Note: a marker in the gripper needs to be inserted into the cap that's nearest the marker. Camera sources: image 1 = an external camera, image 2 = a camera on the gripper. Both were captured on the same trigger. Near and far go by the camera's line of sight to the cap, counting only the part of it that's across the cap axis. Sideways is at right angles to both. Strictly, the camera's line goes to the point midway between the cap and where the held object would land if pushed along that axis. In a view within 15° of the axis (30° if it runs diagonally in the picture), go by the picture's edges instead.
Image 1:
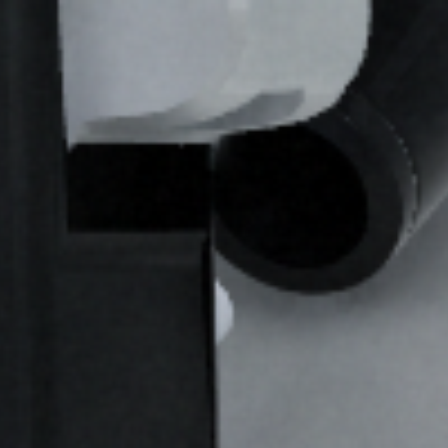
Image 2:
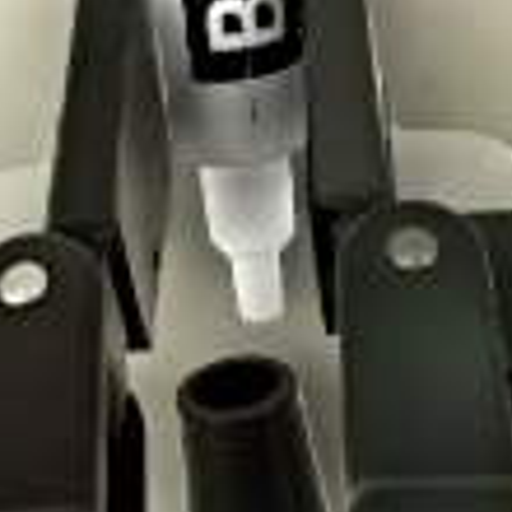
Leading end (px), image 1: (202, 299)
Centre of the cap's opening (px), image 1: (287, 194)
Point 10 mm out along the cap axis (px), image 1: (230, 274)
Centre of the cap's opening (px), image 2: (235, 386)
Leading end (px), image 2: (261, 317)
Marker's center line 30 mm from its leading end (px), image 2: (237, 94)
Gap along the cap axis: 6.8 mm
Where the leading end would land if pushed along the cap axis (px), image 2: (270, 366)
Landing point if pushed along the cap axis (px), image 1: (241, 244)
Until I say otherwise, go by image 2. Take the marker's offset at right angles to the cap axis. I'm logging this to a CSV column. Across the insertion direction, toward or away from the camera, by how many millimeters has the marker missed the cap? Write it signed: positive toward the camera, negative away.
-3.1
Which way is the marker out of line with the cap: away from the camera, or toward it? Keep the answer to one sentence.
It is out of line away from the camera.
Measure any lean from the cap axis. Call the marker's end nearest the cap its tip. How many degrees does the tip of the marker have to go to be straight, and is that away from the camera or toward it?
5°, toward the camera
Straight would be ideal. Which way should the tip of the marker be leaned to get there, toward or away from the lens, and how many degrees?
Toward the lens, 5°
